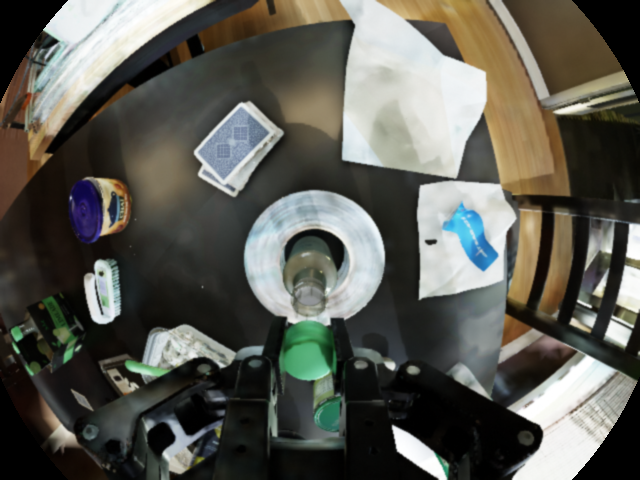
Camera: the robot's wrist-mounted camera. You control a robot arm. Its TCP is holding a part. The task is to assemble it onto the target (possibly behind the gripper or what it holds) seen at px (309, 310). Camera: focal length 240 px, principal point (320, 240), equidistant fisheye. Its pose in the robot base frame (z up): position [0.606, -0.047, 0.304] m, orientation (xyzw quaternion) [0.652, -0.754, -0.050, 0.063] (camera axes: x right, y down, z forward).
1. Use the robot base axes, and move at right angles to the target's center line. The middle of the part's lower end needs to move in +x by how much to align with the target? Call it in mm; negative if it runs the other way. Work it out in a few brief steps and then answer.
Move right ≈ -0.2 mm, along [-0.18, -0.98, 0.00]
Move away from the camera ≈ -5.8 mm, along [-0.98, 0.18, 0.00]
x: -0.2 × -0.18 + -5.8 × -0.98 = 5.7 mm
Answer: 5.7
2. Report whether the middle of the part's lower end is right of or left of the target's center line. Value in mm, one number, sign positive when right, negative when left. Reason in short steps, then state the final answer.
Leading end at (308, 340), target at (309, 310)
Gap along the axis ≈ 24.5 mm
Pushed straight on, it lands at (309, 318)
Its miss has a component of 0.3 px right
Scale that way ≈ 1.64 px/mm
Offset = 0.3 / 1.64 = 0.2 mm
Answer: 0.2
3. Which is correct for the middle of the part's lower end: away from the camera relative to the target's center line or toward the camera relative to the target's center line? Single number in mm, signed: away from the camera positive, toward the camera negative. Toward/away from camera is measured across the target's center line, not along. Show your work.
Leading end at (308, 340), target at (309, 310)
Gap along the axis ≈ 24.5 mm
Pushed straight on, it lands at (309, 318)
Its miss has a component of 8.3 px away from the camera
Scale that way ≈ 1.44 px/mm
Offset = 8.3 / 1.44 = 5.8 mm
Answer: 5.8
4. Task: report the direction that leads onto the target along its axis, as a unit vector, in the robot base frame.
[0.00, 0.00, -1.00]
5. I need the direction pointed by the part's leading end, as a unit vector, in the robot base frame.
[0.01, 0.01, -1.00]
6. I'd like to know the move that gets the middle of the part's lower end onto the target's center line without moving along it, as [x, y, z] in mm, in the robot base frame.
[5.7, -0.8, 0.0]
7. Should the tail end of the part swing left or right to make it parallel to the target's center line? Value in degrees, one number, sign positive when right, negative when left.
-1
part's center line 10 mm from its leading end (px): (308, 351)
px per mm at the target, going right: 1.7
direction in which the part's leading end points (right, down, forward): [-0.04, -0.17, 0.98]
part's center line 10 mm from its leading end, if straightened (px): (308, 351)
